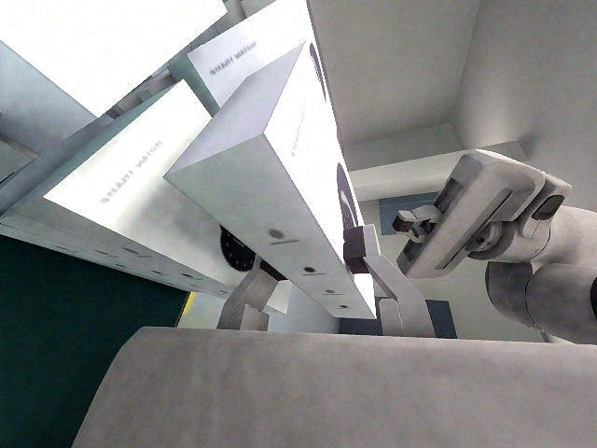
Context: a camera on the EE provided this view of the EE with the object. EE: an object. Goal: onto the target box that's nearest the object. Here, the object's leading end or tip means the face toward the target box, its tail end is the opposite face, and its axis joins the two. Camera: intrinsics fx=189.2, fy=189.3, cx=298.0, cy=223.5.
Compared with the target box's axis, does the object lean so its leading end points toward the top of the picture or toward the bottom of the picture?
down

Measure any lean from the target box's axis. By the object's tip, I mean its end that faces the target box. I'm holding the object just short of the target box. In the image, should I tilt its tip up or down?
Up

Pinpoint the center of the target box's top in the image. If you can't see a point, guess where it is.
(249, 230)

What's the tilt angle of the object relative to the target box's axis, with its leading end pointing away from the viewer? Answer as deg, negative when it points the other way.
1

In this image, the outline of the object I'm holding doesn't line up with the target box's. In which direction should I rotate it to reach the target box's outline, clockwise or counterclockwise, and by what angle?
Counterclockwise, 2°.

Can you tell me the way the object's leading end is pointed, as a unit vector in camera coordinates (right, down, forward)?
[-0.90, 0.16, 0.41]

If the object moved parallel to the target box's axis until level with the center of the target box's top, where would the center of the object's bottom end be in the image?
(259, 230)

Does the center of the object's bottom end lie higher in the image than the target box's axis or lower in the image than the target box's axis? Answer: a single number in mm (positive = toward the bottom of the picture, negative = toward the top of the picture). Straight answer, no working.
0.9

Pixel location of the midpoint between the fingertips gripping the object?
(315, 238)

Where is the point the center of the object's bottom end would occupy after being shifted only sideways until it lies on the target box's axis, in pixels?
(294, 226)

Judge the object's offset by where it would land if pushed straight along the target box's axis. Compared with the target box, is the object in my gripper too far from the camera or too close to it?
It's too far from the camera.

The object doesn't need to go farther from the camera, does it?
No, it doesn't.

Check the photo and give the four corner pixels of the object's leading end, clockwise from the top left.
(246, 77), (335, 239), (334, 317), (162, 177)
